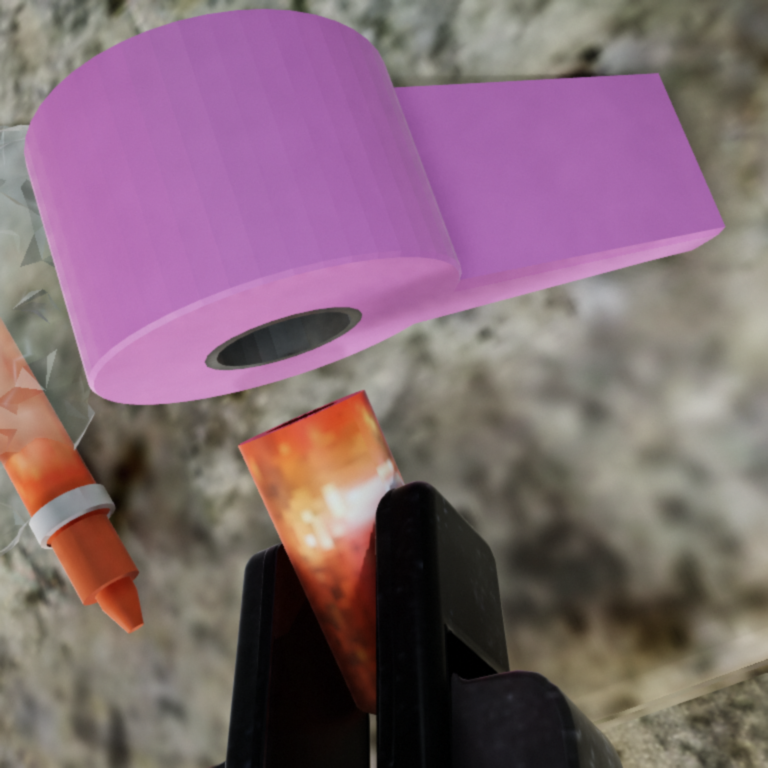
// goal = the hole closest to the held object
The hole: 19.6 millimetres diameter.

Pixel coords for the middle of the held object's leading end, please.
(301,417)
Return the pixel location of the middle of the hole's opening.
(285,340)
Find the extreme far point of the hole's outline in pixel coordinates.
(289,355)
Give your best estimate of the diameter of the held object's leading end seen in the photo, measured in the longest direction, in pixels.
139 px
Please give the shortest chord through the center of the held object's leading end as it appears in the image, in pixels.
5 px
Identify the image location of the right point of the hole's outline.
(351,319)
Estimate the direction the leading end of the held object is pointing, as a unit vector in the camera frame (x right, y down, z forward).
[-0.40, -0.92, -0.04]
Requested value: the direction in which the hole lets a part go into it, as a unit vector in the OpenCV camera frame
[-0.33, -0.93, 0.15]
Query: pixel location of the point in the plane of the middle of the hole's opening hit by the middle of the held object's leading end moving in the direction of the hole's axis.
(276,340)
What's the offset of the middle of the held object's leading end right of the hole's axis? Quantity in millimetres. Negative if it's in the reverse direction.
-1
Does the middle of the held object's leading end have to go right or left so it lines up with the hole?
Right
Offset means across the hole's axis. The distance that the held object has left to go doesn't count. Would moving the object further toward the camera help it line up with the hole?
No
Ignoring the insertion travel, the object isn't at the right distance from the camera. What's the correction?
Move it farther from the camera.
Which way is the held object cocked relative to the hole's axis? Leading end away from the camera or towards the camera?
Towards
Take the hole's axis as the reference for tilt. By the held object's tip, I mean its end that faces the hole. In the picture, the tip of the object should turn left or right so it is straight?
right
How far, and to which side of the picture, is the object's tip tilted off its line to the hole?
5.5° to the left
